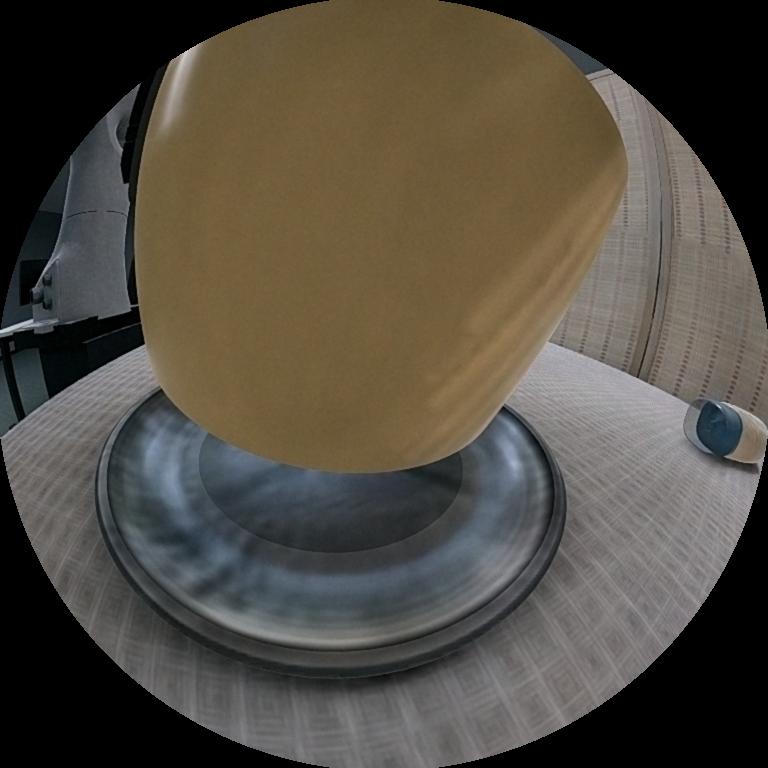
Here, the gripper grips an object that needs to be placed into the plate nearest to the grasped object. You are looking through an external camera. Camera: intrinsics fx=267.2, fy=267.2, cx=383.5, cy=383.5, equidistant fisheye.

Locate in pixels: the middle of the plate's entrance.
(332, 408)
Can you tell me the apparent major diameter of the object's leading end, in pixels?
354 px
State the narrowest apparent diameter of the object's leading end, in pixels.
204 px
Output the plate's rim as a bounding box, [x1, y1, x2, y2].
[106, 352, 553, 644]
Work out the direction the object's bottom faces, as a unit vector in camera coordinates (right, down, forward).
[-0.31, 0.74, 0.59]
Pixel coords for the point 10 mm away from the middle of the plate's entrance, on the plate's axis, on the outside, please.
(334, 377)
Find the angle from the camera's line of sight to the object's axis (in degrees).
65°
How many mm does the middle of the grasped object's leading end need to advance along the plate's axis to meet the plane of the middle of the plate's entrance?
28.5 mm
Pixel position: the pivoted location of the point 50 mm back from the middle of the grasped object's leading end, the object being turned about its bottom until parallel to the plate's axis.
(357, 147)
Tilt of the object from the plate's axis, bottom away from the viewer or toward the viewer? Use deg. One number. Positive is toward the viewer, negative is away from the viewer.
-19
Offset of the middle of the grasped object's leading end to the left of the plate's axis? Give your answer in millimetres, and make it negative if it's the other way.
1.2
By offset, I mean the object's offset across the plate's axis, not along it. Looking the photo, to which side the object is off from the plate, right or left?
Left
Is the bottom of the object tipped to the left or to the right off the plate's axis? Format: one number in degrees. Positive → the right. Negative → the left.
-9
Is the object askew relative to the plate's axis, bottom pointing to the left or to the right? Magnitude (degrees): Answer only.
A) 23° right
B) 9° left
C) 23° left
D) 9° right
B
